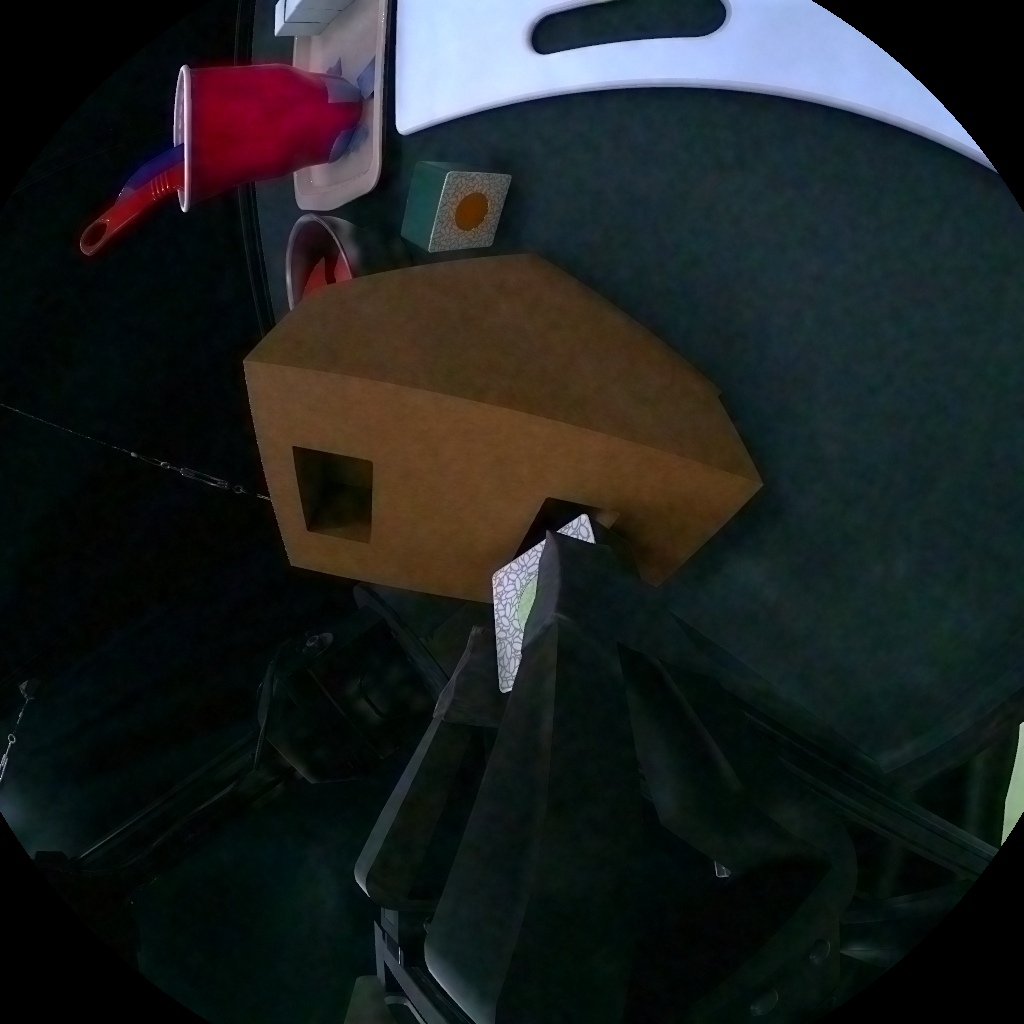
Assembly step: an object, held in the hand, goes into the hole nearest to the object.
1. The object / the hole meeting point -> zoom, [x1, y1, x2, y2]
[470, 440, 700, 670]
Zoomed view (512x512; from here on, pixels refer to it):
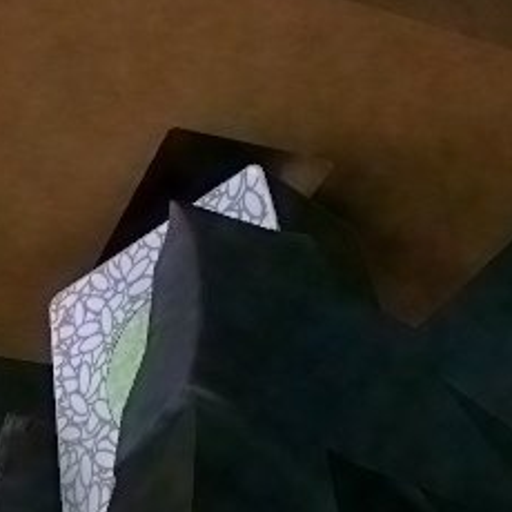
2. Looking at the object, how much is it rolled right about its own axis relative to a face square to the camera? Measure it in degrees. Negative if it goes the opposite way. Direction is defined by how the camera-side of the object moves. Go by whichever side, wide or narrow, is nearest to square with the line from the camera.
-35.0
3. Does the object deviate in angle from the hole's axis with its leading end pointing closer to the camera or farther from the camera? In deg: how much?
1.5° farther
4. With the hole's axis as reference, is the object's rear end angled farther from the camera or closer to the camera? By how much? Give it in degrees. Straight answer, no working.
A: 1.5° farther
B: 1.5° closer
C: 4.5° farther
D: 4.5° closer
B
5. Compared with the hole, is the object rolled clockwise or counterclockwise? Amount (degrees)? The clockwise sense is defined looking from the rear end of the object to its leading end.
27.6° clockwise
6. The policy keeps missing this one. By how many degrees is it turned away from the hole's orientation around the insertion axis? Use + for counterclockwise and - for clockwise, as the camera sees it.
-27.6°
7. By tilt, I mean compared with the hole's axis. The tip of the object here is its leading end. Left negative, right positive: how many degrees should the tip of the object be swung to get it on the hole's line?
6.2°
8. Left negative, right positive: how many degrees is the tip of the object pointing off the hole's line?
-6.2°
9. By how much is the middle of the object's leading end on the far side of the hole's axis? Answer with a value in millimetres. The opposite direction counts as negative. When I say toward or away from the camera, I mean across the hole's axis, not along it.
0
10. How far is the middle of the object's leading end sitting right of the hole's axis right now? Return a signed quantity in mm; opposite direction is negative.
0
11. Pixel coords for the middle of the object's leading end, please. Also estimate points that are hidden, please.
x=199, y=262
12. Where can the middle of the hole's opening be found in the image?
x=199, y=230
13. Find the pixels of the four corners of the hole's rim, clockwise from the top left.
x=170, y=125, x=337, y=162, x=220, y=309, x=82, y=287
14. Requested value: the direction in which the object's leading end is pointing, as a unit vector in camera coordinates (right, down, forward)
[-0.08, -0.75, 0.66]
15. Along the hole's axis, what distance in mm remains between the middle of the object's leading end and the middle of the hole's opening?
5 mm
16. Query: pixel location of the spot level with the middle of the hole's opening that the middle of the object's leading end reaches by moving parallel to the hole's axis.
x=197, y=230
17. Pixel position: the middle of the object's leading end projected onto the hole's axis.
x=201, y=262
